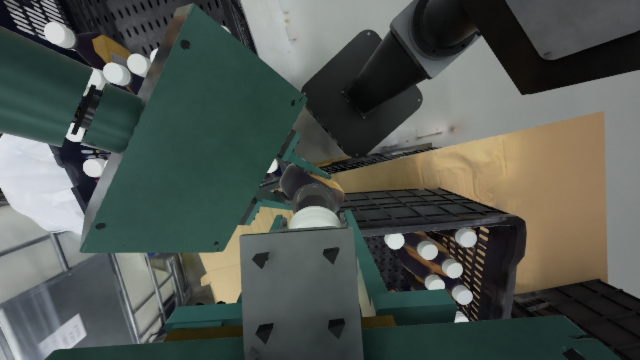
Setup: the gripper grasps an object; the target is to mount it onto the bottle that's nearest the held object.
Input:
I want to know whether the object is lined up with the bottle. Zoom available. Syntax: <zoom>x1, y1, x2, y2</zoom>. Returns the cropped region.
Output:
<zoom>240, 150, 350, 260</zoom>
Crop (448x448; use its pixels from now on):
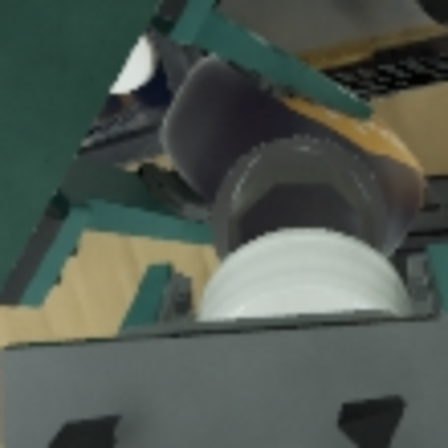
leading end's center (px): (305, 321)
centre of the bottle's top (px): (302, 249)
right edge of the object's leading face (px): (411, 316)
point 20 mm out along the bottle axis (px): (303, 283)
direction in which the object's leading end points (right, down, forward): [-0.03, -0.36, 0.93]

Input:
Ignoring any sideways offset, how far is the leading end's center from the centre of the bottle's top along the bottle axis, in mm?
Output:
Hard to tell from this far: roughly 11 to 29 mm. A closer look would help.
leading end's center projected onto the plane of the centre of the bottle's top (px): (303, 275)
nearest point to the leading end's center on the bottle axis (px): (304, 291)

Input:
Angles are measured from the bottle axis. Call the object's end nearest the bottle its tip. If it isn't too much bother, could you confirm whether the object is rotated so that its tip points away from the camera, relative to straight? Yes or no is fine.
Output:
No

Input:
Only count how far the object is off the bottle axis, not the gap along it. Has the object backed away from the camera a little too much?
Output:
Yes
